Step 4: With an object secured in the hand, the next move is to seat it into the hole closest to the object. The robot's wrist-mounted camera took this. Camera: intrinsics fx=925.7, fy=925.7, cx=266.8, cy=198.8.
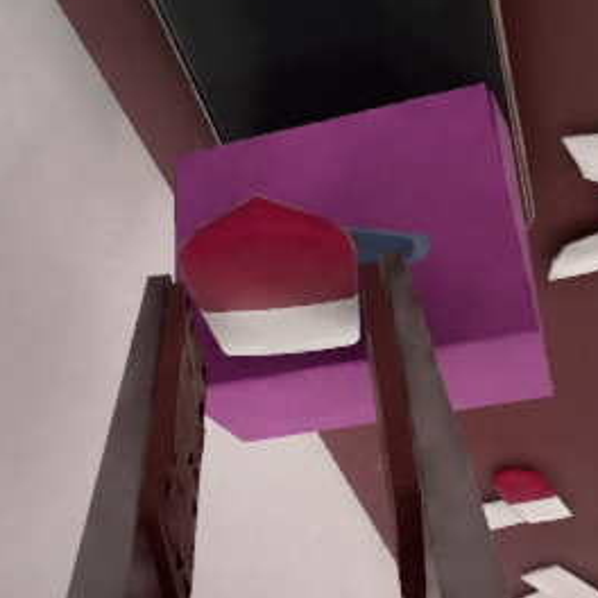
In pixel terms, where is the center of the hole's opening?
[337, 252]
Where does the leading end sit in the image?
[290, 339]
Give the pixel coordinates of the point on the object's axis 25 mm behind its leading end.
[276, 290]
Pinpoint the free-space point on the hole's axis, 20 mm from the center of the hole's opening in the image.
[308, 204]
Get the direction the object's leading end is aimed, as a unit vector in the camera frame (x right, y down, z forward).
[0.11, 0.44, 0.89]
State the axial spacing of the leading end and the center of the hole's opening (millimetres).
5.7 mm
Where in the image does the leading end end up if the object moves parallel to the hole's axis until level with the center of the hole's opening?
[300, 350]
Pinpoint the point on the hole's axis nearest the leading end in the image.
[330, 240]
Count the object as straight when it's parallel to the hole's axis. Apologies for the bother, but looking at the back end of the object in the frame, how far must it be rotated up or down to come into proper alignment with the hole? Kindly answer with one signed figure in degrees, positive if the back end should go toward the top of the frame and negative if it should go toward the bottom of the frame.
+3°
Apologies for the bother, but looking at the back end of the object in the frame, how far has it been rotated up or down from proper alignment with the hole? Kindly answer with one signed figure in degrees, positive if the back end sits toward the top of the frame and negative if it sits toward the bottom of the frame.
-3°
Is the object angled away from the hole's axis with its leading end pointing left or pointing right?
Left
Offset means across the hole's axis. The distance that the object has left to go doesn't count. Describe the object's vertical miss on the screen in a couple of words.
Too far down
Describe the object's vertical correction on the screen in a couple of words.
Move it up
